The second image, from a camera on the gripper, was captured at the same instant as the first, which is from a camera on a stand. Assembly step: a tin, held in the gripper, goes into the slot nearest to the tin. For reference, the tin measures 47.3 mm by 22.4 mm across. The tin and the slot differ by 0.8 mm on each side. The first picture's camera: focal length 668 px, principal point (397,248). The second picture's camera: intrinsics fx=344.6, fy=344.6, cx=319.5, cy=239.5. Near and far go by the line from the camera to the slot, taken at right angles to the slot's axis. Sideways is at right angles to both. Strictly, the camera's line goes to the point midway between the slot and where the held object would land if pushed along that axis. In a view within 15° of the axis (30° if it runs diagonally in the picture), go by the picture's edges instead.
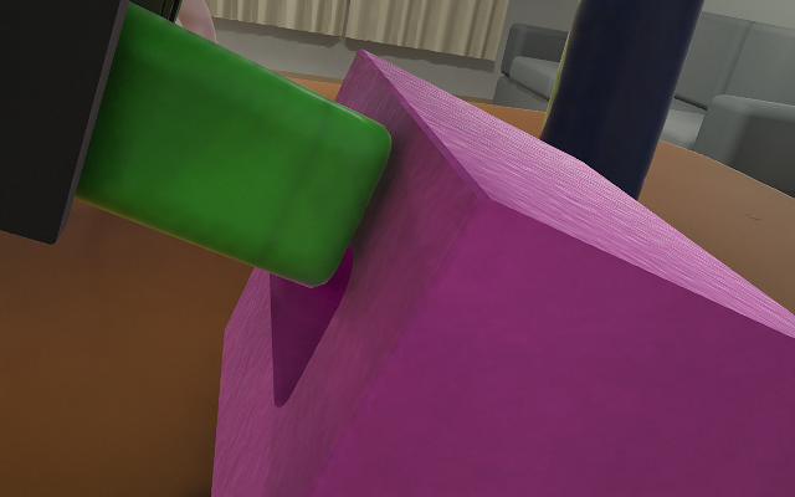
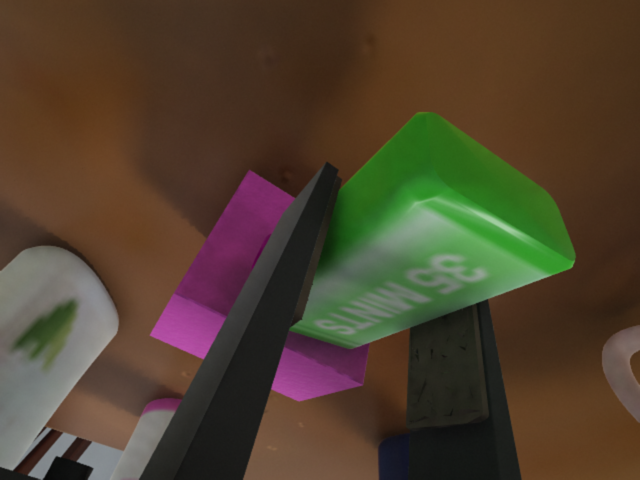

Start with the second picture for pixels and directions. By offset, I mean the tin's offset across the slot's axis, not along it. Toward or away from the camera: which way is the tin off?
Toward the camera

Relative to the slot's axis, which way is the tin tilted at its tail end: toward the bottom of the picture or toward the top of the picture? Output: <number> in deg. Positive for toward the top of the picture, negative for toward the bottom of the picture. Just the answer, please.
-0.9

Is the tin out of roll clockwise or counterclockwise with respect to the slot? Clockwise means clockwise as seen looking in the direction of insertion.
Counterclockwise

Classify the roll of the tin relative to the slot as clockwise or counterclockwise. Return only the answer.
Counterclockwise

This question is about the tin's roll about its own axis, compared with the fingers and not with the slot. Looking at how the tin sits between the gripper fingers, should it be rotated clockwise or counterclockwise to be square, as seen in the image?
Clockwise

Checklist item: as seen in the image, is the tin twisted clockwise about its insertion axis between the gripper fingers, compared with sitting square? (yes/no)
No
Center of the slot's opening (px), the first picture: (302,262)
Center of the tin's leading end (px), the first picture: (332,183)
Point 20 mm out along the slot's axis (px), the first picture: (175,214)
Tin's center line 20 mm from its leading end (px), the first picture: (205,128)
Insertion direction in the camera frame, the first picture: [0.87, 0.35, 0.35]
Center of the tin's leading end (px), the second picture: (308,308)
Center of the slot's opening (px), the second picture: (310,280)
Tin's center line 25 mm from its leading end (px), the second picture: (344,286)
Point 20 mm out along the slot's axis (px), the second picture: (336,260)
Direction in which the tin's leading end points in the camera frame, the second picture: [-0.52, 0.45, 0.73]
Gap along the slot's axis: 1 mm
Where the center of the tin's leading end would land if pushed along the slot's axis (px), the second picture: (307,309)
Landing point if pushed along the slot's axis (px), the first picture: (336,185)

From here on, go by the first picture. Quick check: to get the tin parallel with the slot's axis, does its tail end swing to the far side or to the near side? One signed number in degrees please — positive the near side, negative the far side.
0.5

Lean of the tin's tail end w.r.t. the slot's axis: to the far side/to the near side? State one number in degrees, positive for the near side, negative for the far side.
-0.5
